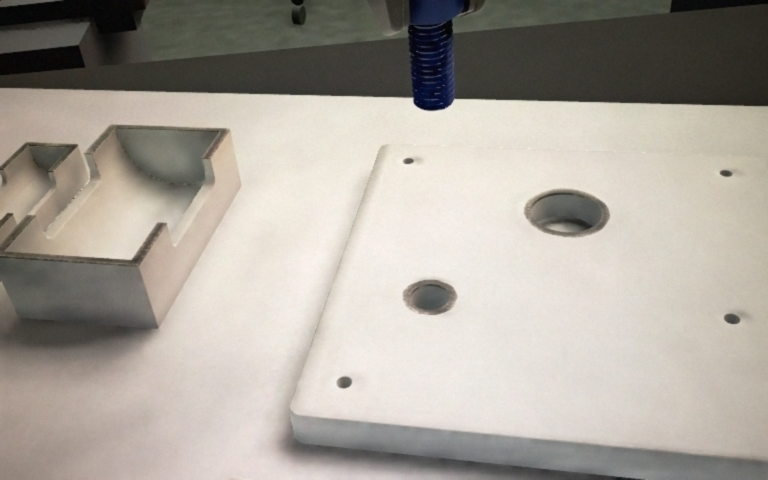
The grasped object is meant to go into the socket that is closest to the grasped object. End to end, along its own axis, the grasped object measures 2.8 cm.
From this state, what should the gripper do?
Tilt the grasped object's top 9° away from the viewer, pivoting on its bottom. Move the grasped object 2.8 mm to the left and 3.7 mm away from the viewer. Then guide it straight in.
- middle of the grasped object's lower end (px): (434, 100)
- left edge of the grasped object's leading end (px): (413, 101)
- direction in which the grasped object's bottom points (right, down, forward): [0.09, 0.69, 0.72]
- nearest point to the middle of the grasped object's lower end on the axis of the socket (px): (419, 92)
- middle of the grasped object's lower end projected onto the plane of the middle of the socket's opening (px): (442, 306)
